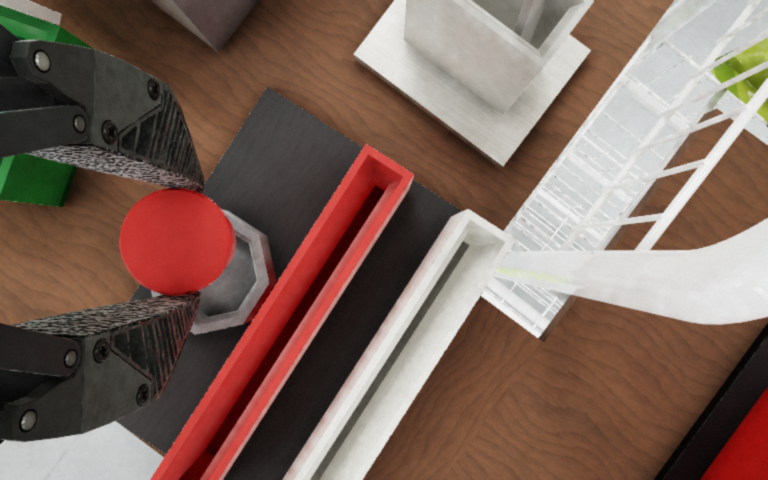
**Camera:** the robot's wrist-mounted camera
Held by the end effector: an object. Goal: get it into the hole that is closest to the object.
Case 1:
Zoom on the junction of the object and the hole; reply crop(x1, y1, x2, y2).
crop(50, 100, 360, 410)
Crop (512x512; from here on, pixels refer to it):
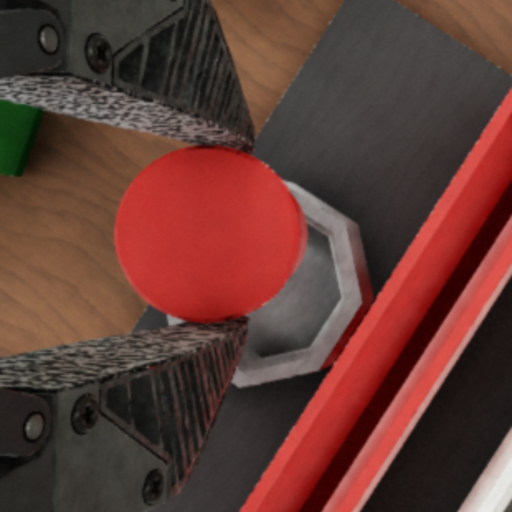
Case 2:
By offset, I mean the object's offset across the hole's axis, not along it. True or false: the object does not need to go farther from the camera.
False
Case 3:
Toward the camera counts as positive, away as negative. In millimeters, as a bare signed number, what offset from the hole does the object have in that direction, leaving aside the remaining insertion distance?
1.0
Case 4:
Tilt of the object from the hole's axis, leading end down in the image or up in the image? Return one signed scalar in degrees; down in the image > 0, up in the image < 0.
-0.5
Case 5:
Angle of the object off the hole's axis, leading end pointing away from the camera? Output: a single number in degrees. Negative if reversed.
6.5
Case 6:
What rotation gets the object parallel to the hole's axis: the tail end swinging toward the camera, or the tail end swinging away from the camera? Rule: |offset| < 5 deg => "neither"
away
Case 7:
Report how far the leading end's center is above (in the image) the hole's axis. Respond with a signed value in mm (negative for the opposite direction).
13.3
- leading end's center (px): (245, 234)
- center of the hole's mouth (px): (259, 283)
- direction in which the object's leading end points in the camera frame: [-0.10, 0.01, 0.99]
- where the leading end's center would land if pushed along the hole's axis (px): (260, 234)
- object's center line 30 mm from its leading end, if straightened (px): (196, 233)
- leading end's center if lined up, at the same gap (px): (244, 285)
